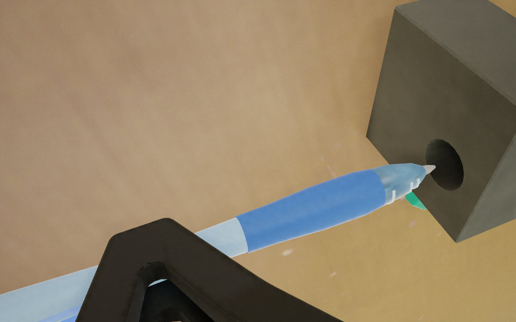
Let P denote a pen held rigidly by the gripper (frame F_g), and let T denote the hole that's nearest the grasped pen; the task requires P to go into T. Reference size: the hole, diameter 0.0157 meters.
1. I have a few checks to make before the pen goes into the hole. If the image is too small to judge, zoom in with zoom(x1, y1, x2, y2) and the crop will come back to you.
zoom(286, 50, 516, 280)
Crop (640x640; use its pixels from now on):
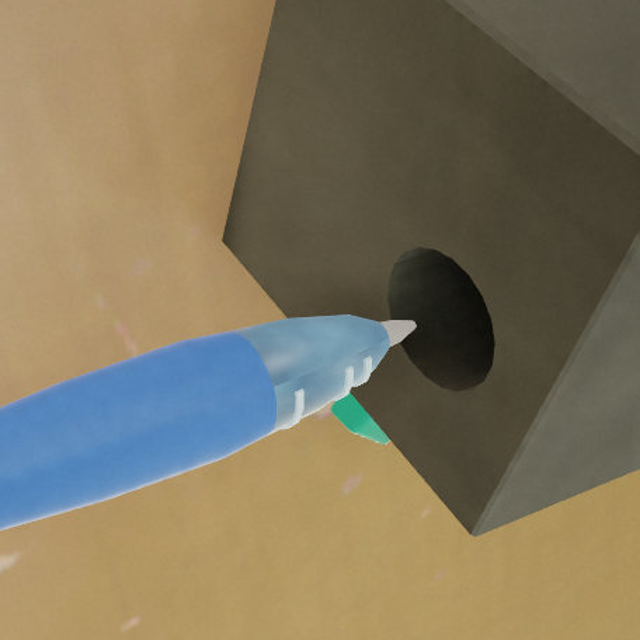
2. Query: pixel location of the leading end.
(413, 324)
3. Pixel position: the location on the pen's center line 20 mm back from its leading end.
(235, 387)
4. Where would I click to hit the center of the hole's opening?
(438, 319)
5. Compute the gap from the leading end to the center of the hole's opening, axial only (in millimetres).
9
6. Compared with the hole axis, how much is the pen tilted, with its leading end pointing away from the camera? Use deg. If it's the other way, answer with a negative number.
-1
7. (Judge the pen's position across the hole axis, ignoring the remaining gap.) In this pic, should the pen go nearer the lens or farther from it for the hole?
Farther
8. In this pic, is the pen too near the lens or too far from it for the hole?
Too near
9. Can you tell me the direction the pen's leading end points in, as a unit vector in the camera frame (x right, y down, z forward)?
[0.92, -0.29, 0.25]
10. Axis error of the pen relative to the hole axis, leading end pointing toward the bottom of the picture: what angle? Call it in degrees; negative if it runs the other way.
0
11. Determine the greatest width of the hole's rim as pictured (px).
152
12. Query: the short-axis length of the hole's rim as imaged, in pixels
93
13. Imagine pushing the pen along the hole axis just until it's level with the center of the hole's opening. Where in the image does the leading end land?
(484, 299)
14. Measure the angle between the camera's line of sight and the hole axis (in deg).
54
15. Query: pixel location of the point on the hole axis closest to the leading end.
(371, 344)
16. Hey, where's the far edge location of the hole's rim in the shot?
(396, 334)
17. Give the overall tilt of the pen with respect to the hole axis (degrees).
1
